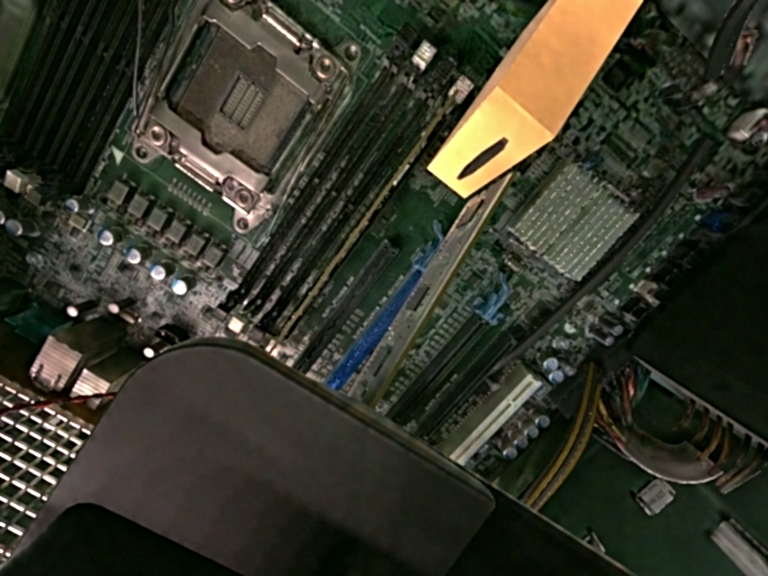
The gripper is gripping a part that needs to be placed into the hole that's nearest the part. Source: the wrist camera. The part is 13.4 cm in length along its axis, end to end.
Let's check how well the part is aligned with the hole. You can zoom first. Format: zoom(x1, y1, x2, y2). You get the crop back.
zoom(200, 100, 610, 510)
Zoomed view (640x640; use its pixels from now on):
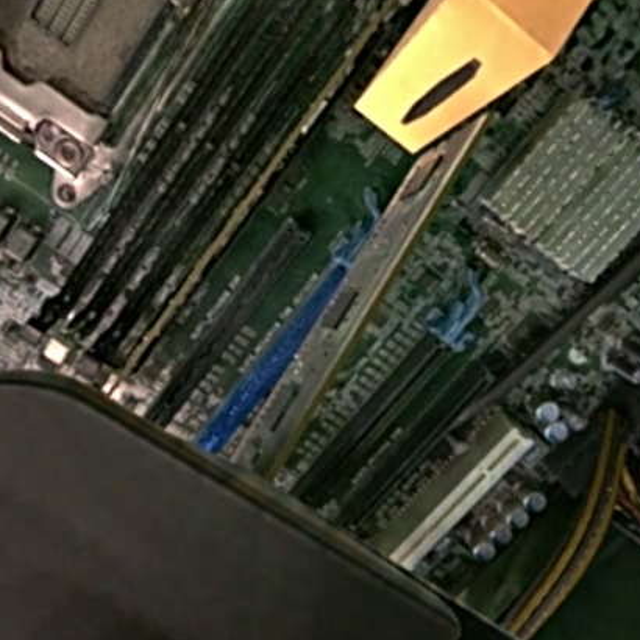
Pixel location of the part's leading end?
(452, 138)
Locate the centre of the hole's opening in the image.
(434, 97)
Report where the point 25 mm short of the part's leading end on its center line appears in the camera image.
(397, 227)
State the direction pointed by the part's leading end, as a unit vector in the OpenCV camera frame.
[0.53, -0.83, 0.15]
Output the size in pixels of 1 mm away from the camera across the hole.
2.7
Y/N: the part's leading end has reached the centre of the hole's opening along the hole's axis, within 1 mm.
no
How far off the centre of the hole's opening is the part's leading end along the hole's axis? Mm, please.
4.8 mm
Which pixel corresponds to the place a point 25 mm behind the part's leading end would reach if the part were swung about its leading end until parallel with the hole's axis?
(394, 226)
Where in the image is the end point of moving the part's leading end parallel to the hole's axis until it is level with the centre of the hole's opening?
(463, 122)
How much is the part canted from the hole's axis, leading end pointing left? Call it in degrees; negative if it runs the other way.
2
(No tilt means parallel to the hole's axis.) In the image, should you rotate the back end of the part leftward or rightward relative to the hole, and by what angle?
Leftward, 2°
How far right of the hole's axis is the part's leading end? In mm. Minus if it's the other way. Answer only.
8.6
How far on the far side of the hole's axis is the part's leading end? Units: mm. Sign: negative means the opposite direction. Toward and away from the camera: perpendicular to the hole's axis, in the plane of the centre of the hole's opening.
2.3
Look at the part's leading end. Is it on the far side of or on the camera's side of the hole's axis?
far side
